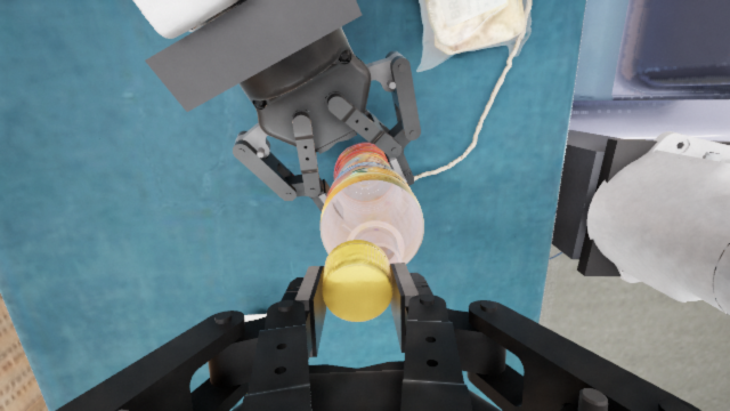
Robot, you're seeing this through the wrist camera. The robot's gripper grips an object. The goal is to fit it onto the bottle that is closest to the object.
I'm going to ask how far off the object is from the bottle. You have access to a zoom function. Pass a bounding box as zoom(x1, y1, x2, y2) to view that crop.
zoom(290, 190, 440, 340)
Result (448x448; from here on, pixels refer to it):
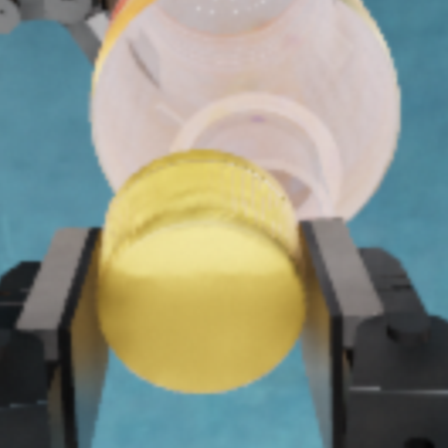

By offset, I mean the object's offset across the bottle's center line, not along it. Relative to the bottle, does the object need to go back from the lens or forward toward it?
Back from the lens, 3 mm.

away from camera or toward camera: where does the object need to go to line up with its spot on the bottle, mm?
away from camera, 3 mm

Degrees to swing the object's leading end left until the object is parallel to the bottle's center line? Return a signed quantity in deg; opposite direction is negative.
-1

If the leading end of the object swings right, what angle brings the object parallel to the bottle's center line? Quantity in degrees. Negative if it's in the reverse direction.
1

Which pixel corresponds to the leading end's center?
(200, 237)

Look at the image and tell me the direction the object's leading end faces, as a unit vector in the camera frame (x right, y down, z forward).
[-0.04, -0.33, 0.94]

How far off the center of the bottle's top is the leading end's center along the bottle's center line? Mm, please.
7 mm

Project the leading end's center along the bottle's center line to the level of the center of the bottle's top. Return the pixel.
(200, 215)

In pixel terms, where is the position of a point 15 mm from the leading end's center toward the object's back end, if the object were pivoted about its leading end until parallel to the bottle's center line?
(200, 287)

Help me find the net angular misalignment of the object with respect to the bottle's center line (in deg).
2
